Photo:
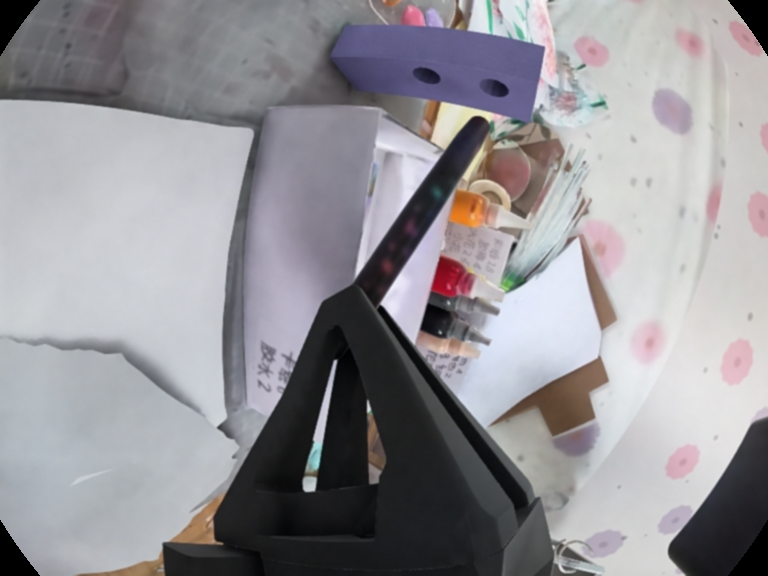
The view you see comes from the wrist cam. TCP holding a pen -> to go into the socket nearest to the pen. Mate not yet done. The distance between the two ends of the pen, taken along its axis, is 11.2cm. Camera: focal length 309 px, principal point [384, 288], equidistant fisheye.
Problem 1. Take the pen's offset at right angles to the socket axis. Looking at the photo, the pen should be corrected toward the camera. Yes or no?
No
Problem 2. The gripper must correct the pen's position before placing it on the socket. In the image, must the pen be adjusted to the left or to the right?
To the right
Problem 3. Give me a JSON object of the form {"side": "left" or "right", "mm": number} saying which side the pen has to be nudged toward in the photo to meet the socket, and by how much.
{"side": "right", "mm": 0.8}
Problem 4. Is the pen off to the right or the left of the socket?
It's off to the left.
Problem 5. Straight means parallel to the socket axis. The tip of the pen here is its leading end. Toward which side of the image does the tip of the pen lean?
Right
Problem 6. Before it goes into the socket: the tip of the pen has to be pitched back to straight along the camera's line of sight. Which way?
Toward the lens
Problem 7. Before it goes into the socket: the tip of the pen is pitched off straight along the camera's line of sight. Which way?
Away from the lens
